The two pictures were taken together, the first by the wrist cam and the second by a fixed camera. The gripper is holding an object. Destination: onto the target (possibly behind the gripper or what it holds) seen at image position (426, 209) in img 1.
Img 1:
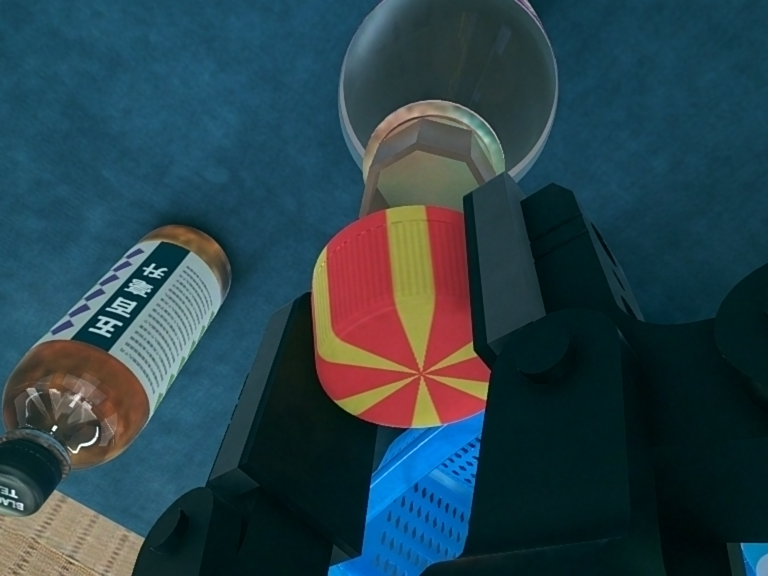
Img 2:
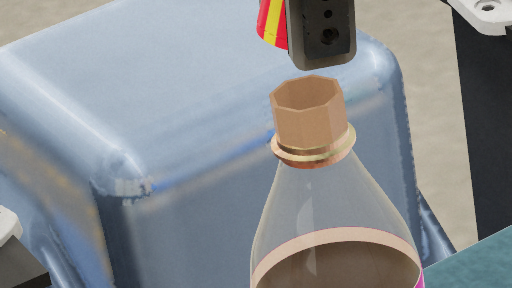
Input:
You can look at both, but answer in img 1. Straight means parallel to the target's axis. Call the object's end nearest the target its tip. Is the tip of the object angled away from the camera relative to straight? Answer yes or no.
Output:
no
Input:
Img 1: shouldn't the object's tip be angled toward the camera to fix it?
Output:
no
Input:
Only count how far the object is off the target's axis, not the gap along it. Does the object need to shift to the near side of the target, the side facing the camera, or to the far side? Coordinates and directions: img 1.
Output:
near
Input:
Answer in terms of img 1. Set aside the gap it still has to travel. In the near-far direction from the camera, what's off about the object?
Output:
It's too far from the camera.
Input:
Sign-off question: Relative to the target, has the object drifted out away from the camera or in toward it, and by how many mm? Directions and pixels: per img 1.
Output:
Out away from the camera, 2 mm
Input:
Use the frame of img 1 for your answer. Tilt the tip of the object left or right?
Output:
Right
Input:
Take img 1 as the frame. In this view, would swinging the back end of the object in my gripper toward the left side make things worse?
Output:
No
